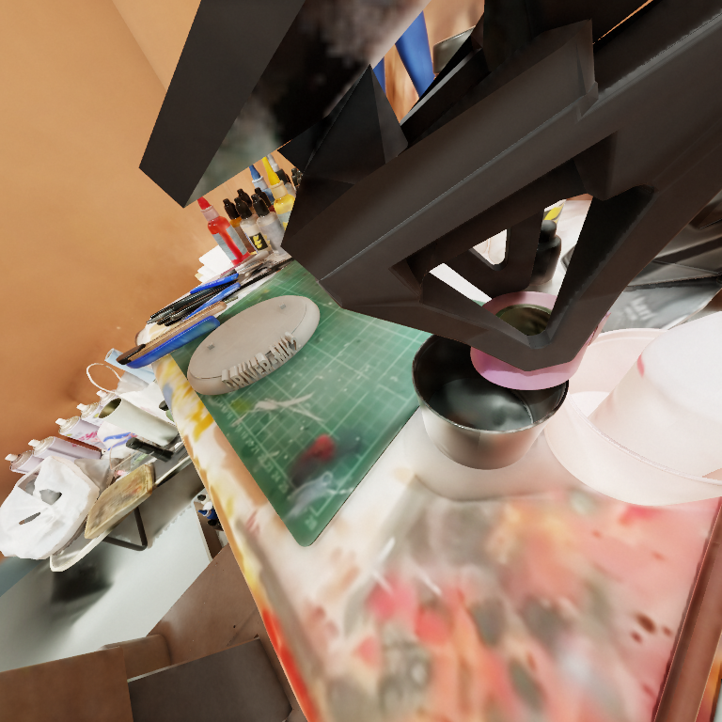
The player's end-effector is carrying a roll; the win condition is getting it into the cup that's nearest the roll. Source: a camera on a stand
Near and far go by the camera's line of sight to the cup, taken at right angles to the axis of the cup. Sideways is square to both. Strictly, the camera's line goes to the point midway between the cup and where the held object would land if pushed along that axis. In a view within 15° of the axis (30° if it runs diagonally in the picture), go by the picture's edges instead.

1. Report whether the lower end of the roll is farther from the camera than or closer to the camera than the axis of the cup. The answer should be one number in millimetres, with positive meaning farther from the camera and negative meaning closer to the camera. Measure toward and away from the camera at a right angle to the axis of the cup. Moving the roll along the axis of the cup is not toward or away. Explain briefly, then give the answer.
Bottom at (519, 352), cup at (481, 366)
Gap along the axis ≈ 1.4 mm
Pushed straight in, it lands at (519, 354)
Its miss has a component of 18.2 px farther from the camera
Scale that way ≈ 1.67 px/mm
Offset = 18.2 / 1.67 = 10.9 mm
Answer: 10.9

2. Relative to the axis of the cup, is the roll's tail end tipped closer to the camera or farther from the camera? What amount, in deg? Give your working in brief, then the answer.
If it were straight, the roll would be seen about 42° from end-on
It's seen about 42° from end-on
Its tail end leans 42 - 42 = 0°
Answer: 0 degrees

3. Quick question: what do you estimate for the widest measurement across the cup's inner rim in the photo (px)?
153 px

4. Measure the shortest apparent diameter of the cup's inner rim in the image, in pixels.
108 px

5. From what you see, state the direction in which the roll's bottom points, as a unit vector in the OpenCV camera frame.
[0.30, 0.64, 0.71]

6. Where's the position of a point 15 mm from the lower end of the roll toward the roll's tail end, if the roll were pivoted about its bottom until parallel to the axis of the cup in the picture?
(526, 328)
